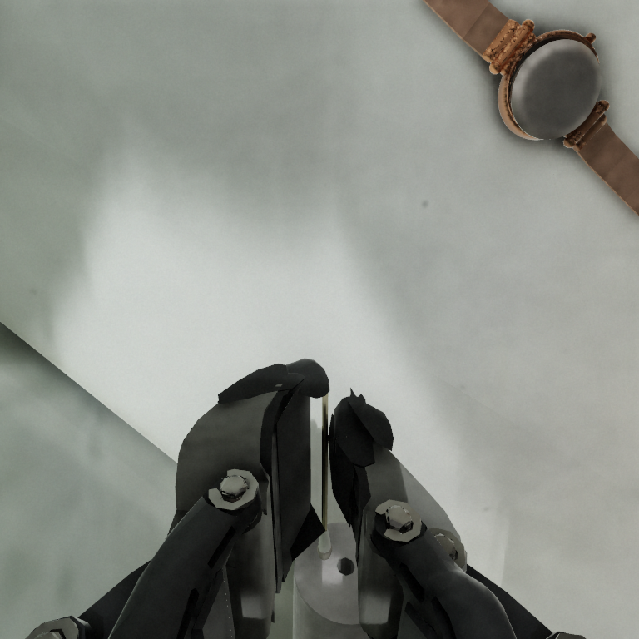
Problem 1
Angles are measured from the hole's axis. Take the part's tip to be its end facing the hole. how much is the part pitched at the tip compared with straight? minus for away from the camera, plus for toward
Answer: +5°

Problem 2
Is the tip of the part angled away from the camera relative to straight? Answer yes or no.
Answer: no

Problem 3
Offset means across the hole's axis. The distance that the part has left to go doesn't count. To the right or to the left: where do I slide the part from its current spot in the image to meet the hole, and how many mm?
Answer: To the right, 8.2 mm

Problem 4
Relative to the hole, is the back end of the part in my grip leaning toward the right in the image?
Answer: No

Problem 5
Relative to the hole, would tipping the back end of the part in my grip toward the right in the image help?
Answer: Yes

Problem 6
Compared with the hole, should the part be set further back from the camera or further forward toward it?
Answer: Further back

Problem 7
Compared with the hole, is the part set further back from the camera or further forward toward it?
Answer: Further forward
